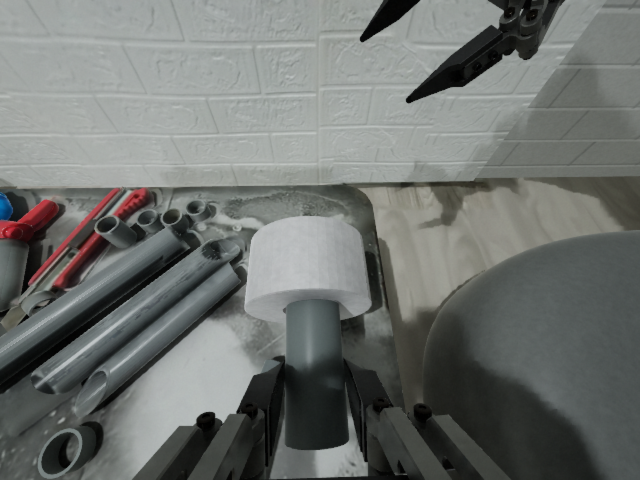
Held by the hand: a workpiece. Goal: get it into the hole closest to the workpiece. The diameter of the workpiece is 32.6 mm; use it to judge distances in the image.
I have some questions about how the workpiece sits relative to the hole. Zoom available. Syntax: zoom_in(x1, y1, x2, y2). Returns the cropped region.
zoom_in(250, 260, 470, 480)
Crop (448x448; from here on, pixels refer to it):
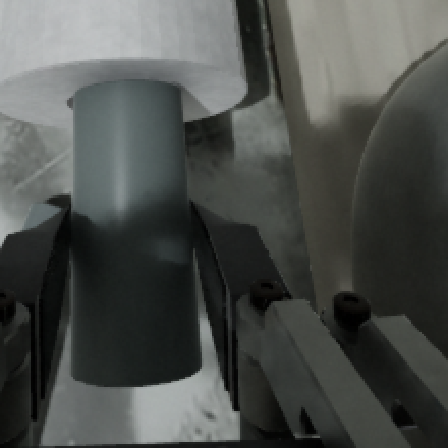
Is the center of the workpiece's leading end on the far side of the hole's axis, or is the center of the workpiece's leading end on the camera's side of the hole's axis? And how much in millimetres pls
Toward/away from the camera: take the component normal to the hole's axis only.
Hard to tell from this view: probably between 20.0 mm to the camera's side and 9.0 mm to the camera's side. I'd look again from closer, or from another side.
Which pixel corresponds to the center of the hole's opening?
(120, 102)
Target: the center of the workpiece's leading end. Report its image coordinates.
(127, 92)
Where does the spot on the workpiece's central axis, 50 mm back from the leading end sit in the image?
(133, 284)
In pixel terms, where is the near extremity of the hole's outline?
(119, 87)
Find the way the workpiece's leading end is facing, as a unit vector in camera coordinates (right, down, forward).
[-0.04, -0.90, 0.44]
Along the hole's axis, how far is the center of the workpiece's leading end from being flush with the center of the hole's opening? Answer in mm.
1.3 mm
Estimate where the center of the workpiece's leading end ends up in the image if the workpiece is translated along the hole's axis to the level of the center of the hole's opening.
(127, 88)
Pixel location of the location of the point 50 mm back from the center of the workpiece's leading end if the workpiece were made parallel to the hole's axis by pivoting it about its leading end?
(133, 284)
